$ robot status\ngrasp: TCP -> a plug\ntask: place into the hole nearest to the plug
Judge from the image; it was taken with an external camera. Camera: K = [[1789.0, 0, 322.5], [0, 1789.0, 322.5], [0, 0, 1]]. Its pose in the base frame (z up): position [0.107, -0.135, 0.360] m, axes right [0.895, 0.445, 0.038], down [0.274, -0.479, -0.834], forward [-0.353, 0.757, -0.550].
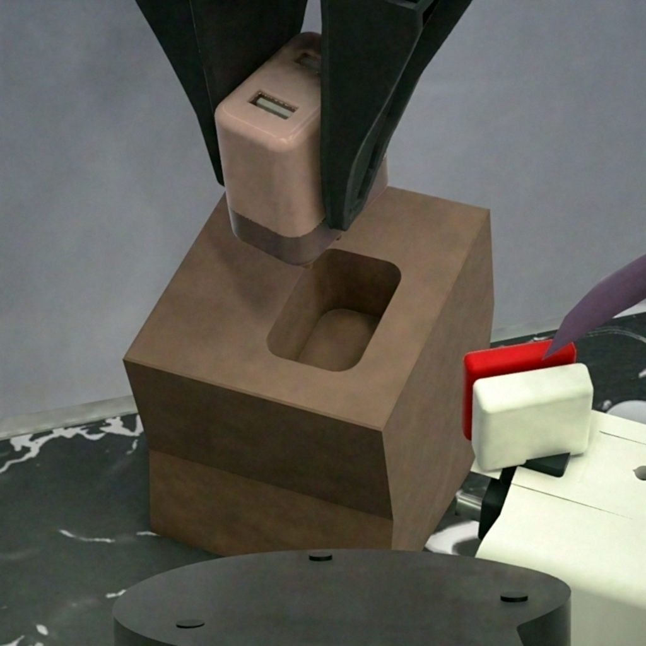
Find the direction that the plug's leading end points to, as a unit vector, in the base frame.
[-0.01, 0.30, -0.95]
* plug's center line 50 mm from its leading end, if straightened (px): (296, 117)
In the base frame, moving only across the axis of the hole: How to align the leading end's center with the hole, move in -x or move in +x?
+x
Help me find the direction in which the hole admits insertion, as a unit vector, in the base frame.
[0.00, 0.31, -0.95]
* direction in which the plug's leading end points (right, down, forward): [0.09, 0.65, 0.75]
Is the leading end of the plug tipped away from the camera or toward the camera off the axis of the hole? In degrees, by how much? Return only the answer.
toward, 1 degree
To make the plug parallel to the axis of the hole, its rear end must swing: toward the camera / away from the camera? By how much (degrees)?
toward, 1 degree
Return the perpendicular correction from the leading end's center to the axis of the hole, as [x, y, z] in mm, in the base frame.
[2.8, -0.3, -0.1]
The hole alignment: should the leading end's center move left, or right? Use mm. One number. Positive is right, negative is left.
2.2
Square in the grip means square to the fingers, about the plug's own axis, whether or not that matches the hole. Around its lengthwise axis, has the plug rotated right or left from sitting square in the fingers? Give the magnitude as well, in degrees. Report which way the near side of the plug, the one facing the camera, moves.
left, 9 degrees
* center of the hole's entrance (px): (334, 308)
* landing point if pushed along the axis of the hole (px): (326, 304)
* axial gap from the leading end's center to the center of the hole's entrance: 22.5 mm
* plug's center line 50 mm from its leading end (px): (299, 116)
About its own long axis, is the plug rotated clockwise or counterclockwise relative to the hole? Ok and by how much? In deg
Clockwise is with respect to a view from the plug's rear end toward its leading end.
clockwise, 15 degrees
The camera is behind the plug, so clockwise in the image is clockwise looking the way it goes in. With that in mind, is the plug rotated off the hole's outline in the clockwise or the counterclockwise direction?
It's rotated off in the clockwise direction.
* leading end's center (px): (317, 251)
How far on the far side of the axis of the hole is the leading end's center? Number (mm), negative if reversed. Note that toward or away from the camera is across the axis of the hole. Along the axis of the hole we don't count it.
1.8
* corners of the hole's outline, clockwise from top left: (318, 244), (408, 266), (351, 376), (258, 351)
